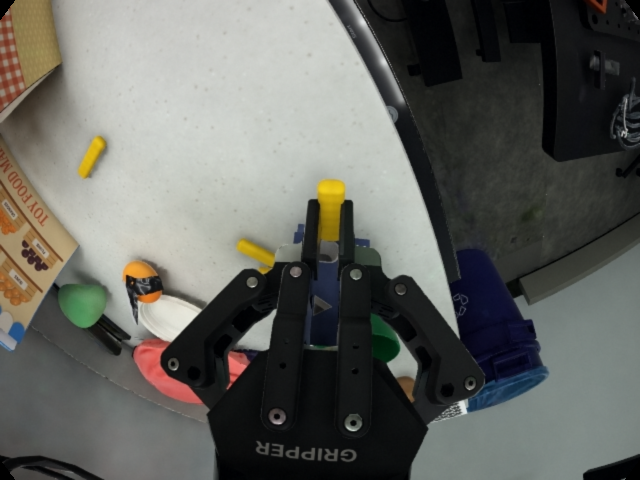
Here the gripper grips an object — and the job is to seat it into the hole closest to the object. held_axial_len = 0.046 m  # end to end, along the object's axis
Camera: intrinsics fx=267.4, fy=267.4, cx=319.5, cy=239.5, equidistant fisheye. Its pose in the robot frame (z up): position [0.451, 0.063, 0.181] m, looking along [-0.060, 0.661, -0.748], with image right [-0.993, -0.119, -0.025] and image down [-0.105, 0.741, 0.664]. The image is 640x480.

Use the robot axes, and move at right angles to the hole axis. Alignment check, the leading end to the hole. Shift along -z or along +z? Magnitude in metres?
+z, 0.0073 m

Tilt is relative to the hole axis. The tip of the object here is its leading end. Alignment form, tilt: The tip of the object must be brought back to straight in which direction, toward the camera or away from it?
The tip must be brought back 11° away from the camera.

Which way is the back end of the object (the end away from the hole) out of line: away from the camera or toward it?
Away from the camera

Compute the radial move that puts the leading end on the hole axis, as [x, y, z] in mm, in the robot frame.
[2.8, 4.0, 7.3]

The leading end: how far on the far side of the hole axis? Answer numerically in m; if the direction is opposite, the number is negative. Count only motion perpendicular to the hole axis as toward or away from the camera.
0.0088

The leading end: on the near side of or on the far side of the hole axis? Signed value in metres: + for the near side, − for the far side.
-0.0088
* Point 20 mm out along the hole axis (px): (328, 240)
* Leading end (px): (330, 236)

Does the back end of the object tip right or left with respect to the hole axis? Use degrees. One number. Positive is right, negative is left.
-10
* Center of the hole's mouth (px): (324, 251)
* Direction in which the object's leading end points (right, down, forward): [0.02, 0.55, 0.84]
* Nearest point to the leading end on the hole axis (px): (324, 249)
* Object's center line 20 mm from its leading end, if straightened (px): (335, 223)
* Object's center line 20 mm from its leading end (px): (330, 216)

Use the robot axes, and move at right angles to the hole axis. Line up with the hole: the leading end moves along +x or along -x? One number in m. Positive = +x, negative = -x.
0.0028

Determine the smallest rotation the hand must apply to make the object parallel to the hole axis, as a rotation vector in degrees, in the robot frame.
[-13, -4, -6]
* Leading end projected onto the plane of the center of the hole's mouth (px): (329, 238)
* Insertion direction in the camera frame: [-0.09, 0.34, 0.94]
